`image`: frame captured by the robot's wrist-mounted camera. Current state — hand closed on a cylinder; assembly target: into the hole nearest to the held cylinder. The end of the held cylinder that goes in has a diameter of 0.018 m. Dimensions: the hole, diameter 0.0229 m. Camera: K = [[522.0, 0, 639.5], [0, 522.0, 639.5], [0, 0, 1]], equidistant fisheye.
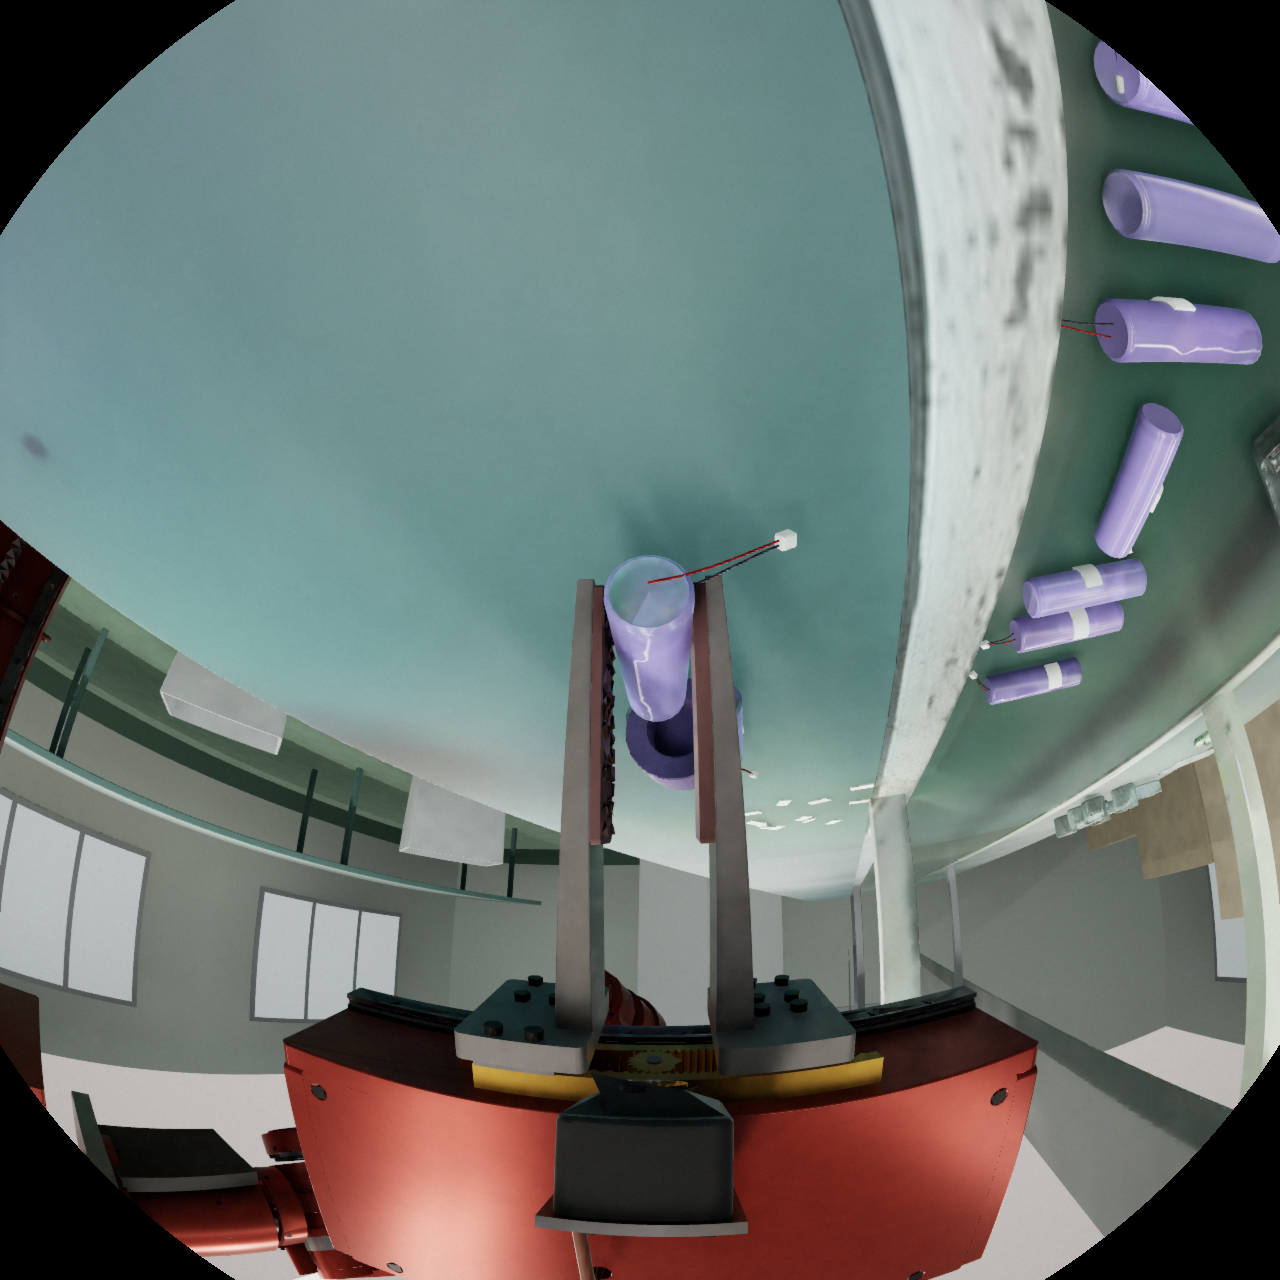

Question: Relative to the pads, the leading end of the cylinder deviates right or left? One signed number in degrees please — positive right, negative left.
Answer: -1
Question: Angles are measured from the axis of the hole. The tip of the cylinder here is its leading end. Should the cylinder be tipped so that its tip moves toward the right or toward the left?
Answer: Its tip should move toward the right.
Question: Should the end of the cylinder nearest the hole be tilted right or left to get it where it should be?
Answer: right
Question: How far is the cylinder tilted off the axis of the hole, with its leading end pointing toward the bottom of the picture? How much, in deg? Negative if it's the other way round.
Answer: -7
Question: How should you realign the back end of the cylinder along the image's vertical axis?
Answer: Tilt it up
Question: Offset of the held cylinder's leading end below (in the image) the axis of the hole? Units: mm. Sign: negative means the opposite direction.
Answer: 0
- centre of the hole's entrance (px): [677, 726]
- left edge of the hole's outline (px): [646, 730]
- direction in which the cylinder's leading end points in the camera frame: [0.05, 0.40, 0.91]
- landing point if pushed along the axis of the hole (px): [676, 725]
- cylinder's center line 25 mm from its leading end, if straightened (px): [633, 657]
